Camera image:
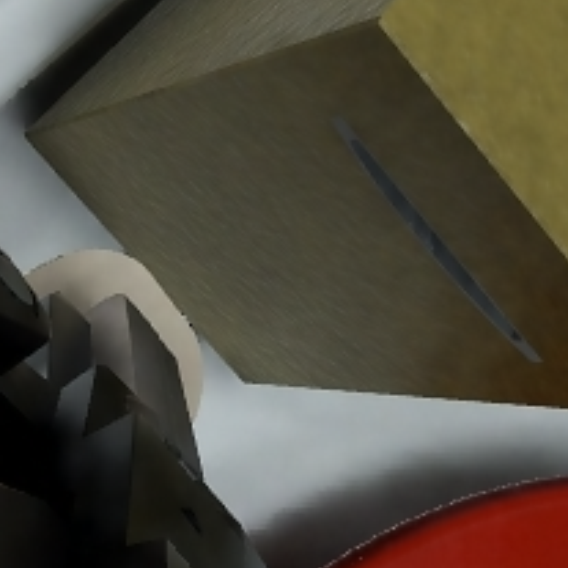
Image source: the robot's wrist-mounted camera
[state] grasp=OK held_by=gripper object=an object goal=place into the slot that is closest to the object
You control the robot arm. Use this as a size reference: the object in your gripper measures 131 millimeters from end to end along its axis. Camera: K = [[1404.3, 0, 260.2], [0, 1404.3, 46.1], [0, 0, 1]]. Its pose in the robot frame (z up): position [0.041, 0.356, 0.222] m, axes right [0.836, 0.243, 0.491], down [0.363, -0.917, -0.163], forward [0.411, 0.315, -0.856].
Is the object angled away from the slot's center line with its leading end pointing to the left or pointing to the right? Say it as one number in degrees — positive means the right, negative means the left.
3

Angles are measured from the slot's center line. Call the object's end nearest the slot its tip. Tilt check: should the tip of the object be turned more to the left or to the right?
left

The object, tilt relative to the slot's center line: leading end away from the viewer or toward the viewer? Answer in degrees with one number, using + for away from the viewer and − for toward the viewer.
4

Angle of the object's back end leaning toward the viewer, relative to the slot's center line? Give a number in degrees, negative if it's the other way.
4

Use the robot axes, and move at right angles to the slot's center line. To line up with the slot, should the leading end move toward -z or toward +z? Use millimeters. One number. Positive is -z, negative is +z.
-27

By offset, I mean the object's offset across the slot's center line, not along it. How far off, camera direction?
21 mm too far from the camera.

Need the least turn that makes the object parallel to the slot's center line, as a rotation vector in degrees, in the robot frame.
[2, -1, 4]

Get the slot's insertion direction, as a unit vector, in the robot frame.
[0.47, 0.88, 0.00]

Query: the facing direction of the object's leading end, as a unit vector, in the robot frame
[0.54, 0.84, -0.05]

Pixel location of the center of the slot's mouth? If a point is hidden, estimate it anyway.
(433, 243)

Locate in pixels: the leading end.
(167, 298)

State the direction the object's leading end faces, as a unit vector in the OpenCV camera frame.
[0.63, -0.57, 0.53]

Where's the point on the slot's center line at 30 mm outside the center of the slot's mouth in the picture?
(277, 442)

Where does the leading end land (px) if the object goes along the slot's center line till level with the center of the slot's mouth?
(261, 192)

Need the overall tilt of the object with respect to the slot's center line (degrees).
5
